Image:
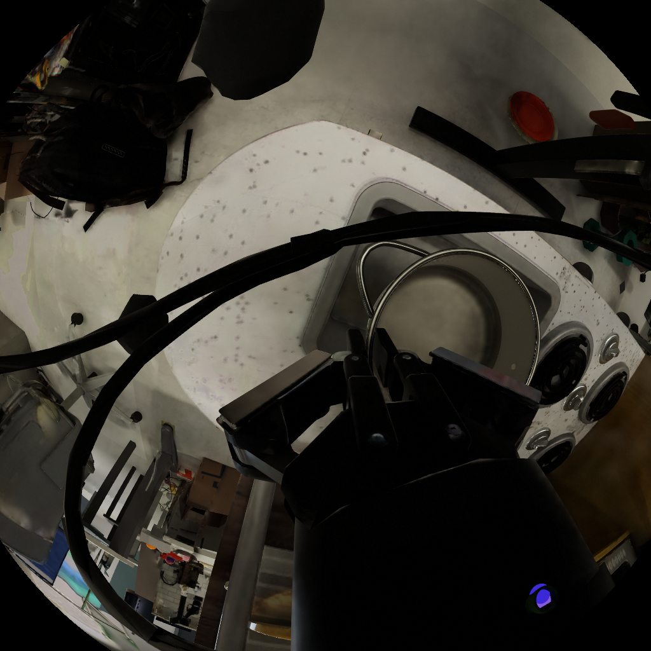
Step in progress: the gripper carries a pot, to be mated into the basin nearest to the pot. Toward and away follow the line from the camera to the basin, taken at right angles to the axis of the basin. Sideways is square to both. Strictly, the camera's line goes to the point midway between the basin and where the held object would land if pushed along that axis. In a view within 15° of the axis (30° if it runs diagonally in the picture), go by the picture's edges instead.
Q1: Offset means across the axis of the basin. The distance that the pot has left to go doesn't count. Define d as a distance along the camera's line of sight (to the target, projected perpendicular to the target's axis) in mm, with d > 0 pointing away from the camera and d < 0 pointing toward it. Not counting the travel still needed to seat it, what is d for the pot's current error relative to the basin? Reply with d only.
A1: -22

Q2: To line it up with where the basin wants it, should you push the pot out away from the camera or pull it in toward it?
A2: Push out

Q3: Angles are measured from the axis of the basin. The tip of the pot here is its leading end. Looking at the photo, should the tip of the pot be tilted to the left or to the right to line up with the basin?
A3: To the right.

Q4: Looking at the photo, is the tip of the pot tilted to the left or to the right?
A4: To the left.

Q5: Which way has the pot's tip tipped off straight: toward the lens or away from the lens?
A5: Away from the lens, by 15°.

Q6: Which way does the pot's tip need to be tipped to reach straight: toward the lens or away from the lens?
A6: Toward the lens, by 15°.
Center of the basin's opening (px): (449, 323)
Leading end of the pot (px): (433, 336)
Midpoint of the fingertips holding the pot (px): (366, 340)
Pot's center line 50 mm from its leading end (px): (458, 350)
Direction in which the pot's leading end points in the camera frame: [0.06, -0.13, 0.99]
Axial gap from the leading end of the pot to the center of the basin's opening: 34 mm
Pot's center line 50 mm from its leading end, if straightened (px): (453, 372)
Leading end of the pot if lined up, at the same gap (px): (462, 341)
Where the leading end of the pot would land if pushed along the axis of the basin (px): (423, 318)
